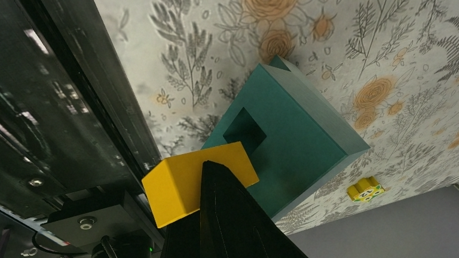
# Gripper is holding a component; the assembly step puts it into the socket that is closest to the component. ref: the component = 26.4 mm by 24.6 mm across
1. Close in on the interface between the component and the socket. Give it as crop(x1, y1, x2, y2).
crop(140, 68, 330, 258)
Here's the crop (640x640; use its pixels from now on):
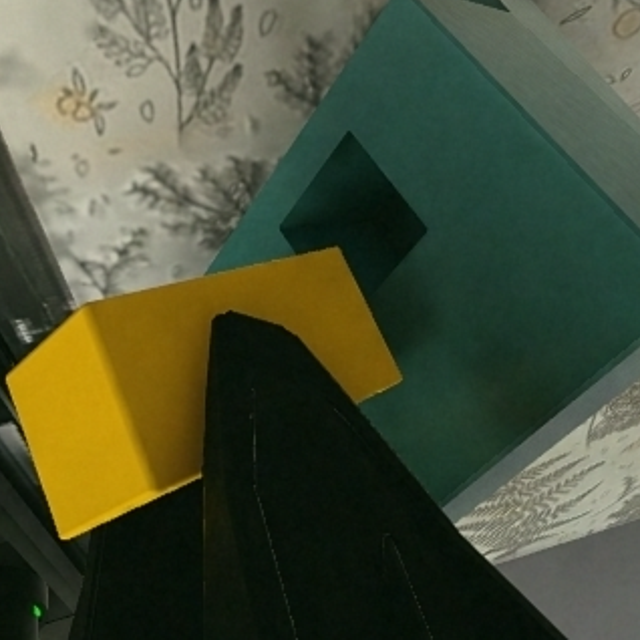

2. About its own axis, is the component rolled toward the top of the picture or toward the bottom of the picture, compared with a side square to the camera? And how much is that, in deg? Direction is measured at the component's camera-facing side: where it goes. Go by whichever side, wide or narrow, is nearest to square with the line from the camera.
up, 8°

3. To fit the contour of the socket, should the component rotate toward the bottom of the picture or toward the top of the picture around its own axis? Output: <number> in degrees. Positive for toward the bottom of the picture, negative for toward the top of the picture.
-15

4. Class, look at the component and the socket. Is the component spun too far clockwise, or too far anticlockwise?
clockwise

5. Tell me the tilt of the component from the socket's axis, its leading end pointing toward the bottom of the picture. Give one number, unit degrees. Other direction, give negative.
-4

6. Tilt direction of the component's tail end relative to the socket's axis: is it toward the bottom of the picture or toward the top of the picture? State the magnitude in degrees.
down, 4°

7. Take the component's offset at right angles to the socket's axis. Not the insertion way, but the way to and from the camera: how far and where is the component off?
0.8 mm too close to the camera

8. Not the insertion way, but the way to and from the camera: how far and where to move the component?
0.8 mm farther from the camera

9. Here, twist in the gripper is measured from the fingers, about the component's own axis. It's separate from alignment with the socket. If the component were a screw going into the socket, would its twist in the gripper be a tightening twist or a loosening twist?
It would be a tightening twist of 3 degrees.

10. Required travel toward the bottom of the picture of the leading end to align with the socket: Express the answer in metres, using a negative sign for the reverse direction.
-0.0194

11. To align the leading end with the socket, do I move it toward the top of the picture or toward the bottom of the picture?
up

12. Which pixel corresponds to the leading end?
(322, 339)

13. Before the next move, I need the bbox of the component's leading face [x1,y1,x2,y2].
[252, 244, 406, 427]

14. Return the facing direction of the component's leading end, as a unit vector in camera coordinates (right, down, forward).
[0.67, -0.10, 0.73]

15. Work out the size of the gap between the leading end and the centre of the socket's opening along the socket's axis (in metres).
0.0119 m

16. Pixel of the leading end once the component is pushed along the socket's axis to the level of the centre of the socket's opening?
(366, 329)

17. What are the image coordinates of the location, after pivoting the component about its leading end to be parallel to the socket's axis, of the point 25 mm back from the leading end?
(212, 365)

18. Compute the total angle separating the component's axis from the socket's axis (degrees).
4°
